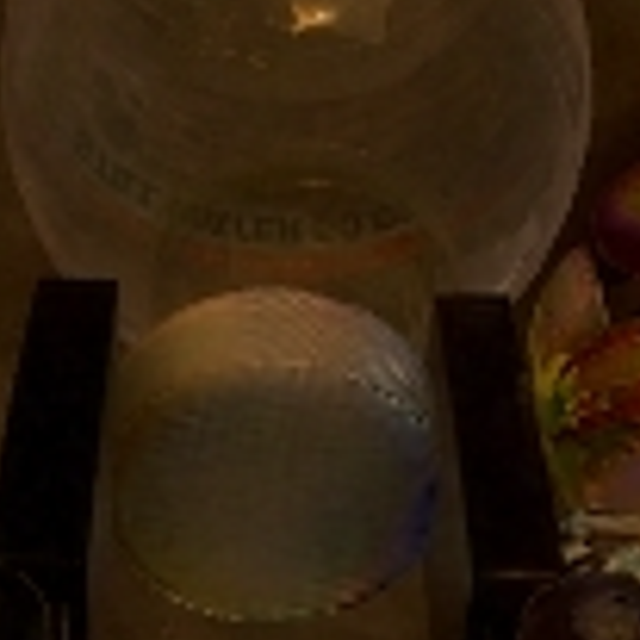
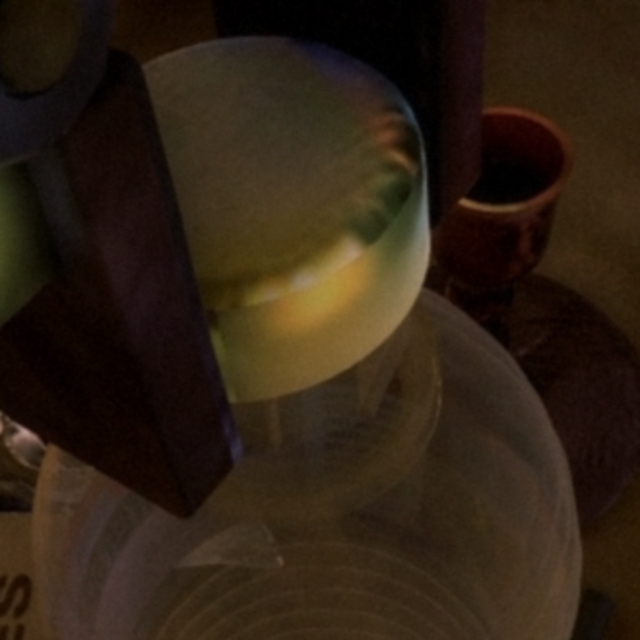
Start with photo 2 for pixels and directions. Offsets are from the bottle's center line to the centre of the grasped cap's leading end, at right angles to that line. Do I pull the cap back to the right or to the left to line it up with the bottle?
right
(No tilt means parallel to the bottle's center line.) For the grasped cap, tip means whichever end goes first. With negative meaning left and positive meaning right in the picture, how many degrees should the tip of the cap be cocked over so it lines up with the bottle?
-3°
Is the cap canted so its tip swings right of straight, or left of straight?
Right
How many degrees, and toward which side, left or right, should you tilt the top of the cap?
3 degrees, right
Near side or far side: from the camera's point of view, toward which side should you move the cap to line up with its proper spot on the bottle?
Far side
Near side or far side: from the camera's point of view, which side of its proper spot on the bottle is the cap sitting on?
Near side
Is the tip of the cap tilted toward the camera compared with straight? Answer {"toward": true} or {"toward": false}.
{"toward": true}
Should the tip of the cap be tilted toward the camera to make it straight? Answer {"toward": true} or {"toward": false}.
{"toward": false}
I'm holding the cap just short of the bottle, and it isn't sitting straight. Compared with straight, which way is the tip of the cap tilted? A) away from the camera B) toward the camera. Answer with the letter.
B
